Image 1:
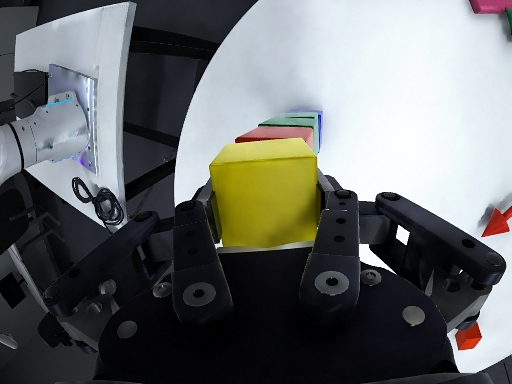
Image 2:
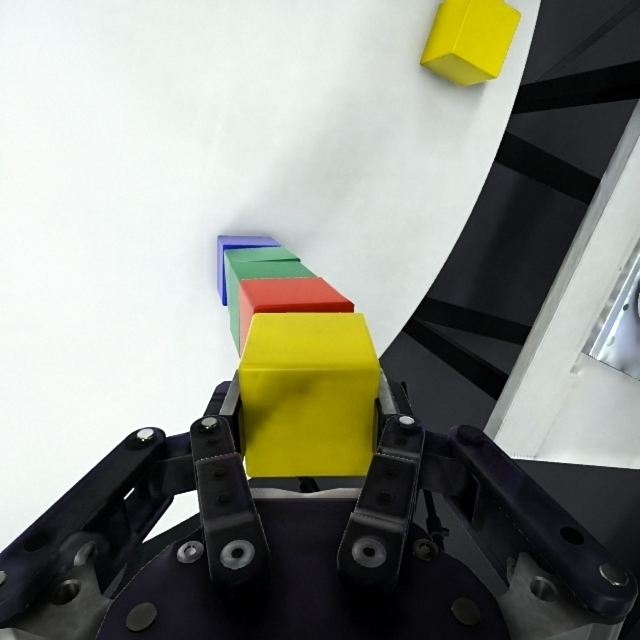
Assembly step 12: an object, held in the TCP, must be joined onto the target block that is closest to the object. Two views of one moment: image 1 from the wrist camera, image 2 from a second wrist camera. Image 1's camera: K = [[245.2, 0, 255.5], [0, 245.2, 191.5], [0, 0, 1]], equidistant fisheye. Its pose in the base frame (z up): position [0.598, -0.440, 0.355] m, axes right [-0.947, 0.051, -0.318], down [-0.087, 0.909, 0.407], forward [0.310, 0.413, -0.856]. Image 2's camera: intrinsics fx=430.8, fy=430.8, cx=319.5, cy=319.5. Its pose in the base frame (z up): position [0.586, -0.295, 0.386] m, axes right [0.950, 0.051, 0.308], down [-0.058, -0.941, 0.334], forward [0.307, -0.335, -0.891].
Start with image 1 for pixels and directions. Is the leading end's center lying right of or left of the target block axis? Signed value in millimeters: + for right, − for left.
0.6
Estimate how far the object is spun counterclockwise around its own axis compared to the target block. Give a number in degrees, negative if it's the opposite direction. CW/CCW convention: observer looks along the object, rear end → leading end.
3
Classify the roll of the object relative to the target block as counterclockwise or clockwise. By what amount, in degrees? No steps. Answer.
counterclockwise, 3°
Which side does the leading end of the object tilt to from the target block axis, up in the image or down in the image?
down
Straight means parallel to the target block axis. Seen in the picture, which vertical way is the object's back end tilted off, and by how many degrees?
Up, 3°
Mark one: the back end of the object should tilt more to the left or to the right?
left
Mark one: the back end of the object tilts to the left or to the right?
right
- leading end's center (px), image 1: [266, 177]
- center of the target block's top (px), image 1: [269, 172]
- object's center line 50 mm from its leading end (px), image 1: [268, 211]
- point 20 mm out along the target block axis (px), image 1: [260, 183]
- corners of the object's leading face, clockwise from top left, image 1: [224, 144], [302, 137], [305, 207], [234, 213]
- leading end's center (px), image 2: [309, 361]
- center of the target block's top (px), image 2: [305, 353]
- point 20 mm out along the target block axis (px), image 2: [317, 371]
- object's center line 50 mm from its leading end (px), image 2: [307, 424]
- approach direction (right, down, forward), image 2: [-0.31, -0.33, 0.89]
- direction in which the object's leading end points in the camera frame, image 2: [-0.01, -0.37, 0.93]
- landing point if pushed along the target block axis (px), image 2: [304, 353]
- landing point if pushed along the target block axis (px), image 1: [270, 172]
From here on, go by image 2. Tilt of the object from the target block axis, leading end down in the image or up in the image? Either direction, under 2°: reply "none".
none
